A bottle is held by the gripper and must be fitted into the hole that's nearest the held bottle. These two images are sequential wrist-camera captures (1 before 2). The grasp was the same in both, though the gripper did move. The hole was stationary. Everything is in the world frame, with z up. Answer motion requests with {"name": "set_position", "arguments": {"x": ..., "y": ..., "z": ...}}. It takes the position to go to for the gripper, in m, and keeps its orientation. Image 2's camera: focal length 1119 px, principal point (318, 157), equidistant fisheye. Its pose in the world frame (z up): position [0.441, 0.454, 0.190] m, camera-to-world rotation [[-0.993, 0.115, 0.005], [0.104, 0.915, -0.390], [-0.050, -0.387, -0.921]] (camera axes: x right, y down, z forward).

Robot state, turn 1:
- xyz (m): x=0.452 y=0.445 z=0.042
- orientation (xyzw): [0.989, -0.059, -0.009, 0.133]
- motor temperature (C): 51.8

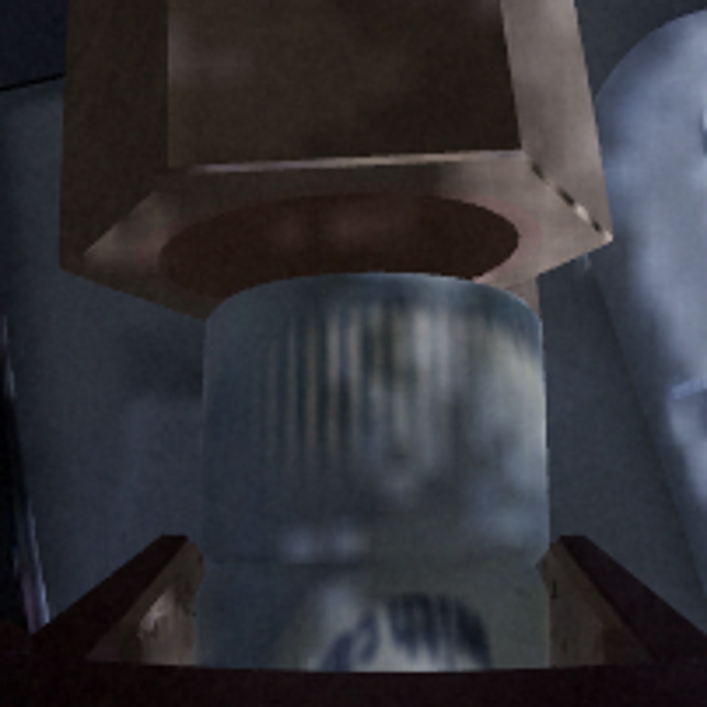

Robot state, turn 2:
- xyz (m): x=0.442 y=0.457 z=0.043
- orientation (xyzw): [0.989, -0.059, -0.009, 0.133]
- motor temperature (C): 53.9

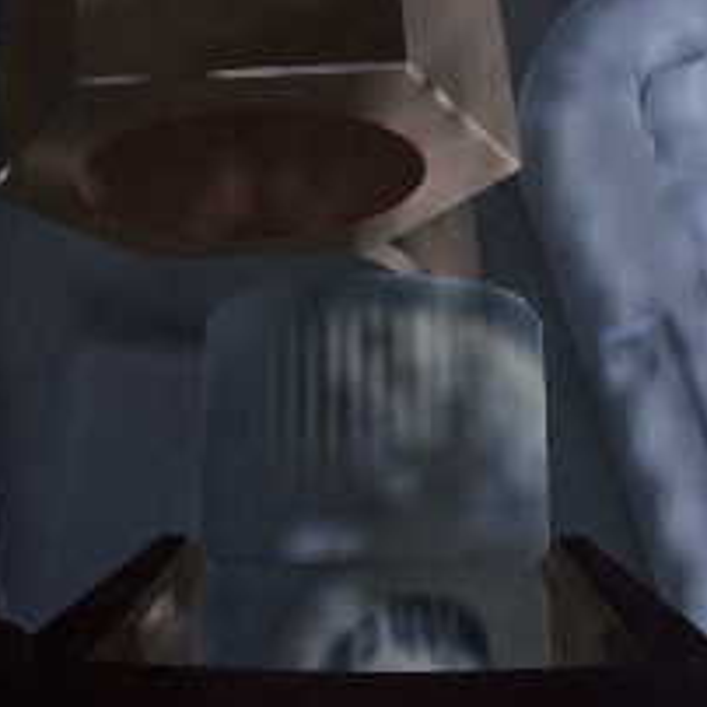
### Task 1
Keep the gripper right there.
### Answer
{"name": "set_position", "arguments": {"x": 0.442, "y": 0.457, "z": 0.043}}
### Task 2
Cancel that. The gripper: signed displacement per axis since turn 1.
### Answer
x=-0.010 y=0.012 z=0.001
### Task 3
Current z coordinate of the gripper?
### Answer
0.043
